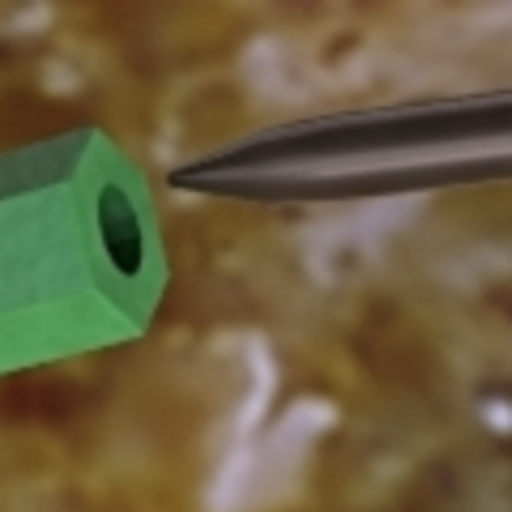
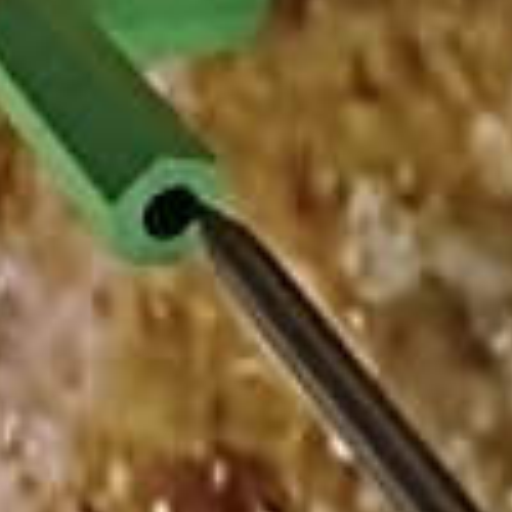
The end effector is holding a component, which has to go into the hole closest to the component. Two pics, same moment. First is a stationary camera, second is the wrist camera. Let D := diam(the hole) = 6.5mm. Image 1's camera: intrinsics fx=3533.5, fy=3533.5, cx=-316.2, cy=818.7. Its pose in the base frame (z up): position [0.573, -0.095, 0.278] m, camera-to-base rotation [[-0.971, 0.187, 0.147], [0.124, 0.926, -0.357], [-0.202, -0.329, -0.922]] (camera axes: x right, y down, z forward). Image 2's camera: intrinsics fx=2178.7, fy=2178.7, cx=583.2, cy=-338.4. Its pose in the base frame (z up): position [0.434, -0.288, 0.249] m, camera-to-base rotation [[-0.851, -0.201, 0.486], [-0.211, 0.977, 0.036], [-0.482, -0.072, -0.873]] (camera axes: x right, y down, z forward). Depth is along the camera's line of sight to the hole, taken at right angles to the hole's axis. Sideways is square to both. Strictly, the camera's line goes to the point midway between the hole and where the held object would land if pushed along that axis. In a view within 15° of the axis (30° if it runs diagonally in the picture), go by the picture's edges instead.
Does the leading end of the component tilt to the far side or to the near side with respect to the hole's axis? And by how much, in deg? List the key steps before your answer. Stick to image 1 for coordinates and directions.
If it were straight, the component would be seen about 67° from end-on
It's seen about 69° from end-on
Its rear end leans 69 - 67 = 2° to the far side, so its leading end points to the near side
Answer: 2 deg to the near side

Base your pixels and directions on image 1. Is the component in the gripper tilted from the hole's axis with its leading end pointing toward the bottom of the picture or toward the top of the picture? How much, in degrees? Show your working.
Leading end at (169, 179)
10 mm back along its center line: (311, 161)
If it were straight, that would be at (305, 140)
The difference has a component of 21.6 px toward the bottom of the picture
At about 15.27 px/mm, that's 21.6 / 15.27 = 1.4 mm
Its rear end leans asin(1.4 / 10) = 8° that way, so its leading end points toward the top of the picture
Answer: 8 deg up

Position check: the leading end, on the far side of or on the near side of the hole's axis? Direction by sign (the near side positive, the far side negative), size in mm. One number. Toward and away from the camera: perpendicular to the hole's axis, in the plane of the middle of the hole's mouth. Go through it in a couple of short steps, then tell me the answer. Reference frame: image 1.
Image 1: leading end at (169, 179), hole at (120, 230)
Image 2: leading end at (196, 204), hole at (170, 212)
Let g be the gap along the axis, d the offset away from image 1's camera, and s the offset downward in image 1
s ≈ -2.3 mm
In image 1 it looks 4.0 mm out along the axis: 0.91 g + 0.41 d = 4.0
In image 2 it looks 2.5 mm across the axis (right is positive): 0.94 d - 0.34 s = 2.5
Solving: g = 3.6 mm, d = 1.8 mm
Answer: -1.8
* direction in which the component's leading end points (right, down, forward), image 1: [-0.87, 0.03, 0.50]
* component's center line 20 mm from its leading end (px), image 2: (290, 323)
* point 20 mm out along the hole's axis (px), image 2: (253, 312)
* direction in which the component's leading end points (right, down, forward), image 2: [-0.59, -0.41, 0.70]
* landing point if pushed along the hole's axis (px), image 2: (182, 187)
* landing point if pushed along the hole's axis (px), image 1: (122, 193)

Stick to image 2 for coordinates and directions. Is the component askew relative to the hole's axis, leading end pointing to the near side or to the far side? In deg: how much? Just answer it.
8 deg to the near side
